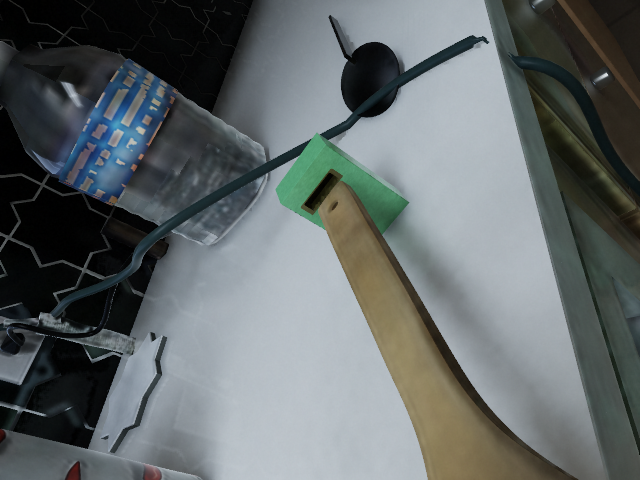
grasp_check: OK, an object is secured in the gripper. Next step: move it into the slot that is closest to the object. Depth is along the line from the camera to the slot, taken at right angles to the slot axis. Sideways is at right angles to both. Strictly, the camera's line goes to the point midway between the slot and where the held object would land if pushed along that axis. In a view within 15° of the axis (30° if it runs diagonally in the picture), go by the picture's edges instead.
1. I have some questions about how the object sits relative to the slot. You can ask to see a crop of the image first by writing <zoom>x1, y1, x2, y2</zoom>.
<zoom>260, 130, 420, 290</zoom>
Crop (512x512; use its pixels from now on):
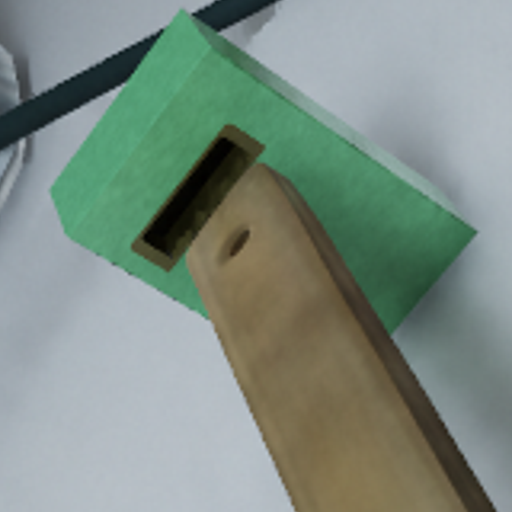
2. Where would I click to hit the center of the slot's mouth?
[196, 198]
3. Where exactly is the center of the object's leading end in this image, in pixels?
[231, 213]
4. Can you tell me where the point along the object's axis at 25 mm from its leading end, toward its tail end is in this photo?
[255, 258]
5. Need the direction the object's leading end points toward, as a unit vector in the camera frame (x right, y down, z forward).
[-0.15, -0.41, 0.90]
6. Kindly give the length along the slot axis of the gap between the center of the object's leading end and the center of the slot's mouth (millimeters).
9.0 mm
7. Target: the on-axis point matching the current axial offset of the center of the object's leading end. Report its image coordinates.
[207, 216]
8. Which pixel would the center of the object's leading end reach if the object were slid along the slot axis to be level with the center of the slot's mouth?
[220, 194]
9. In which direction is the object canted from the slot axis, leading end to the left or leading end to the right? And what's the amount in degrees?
Right, 1°
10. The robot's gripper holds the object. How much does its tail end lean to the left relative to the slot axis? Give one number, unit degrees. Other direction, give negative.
1
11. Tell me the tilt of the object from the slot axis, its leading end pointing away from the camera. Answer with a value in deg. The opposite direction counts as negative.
7
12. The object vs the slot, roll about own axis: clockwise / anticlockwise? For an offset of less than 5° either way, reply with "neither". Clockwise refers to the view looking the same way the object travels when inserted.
neither
